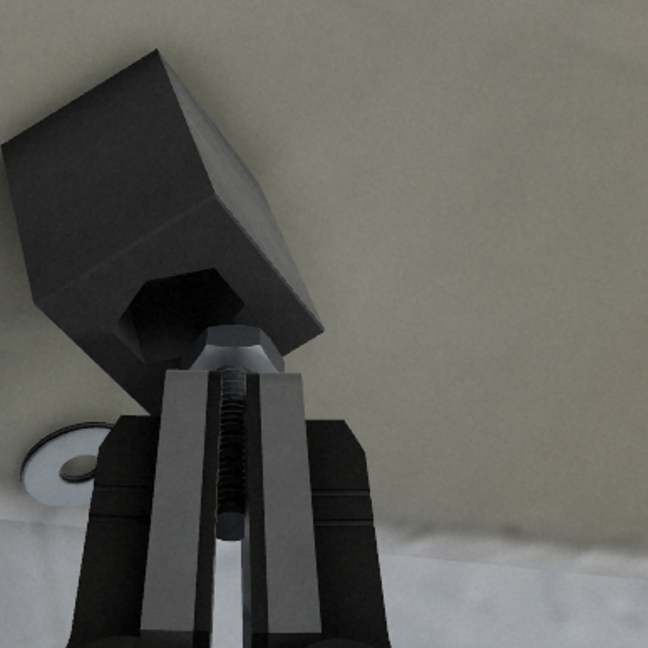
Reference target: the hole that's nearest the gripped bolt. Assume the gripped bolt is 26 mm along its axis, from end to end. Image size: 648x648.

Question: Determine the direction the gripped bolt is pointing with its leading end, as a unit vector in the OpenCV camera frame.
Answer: [-0.02, -0.51, 0.86]
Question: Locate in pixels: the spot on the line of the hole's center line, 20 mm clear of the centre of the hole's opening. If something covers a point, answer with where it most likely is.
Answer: (219, 440)
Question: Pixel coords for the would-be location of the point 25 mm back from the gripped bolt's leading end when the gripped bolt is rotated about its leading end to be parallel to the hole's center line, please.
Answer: (291, 518)
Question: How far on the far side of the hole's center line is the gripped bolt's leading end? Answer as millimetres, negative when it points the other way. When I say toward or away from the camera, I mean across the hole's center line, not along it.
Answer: 7
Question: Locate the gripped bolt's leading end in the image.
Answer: (233, 357)
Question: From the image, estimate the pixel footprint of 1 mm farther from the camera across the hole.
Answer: 5.3
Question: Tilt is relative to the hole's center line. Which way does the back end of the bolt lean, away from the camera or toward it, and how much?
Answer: Toward the camera, 8 degrees.
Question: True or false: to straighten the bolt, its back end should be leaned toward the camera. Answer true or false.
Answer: false
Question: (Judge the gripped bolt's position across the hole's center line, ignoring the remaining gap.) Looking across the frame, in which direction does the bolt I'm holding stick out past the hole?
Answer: To the right.
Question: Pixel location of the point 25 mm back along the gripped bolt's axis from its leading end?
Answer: (230, 516)
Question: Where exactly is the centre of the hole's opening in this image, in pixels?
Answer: (179, 317)
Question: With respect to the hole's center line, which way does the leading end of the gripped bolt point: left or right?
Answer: Right
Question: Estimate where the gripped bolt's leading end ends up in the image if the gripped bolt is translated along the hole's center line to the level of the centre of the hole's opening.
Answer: (226, 340)
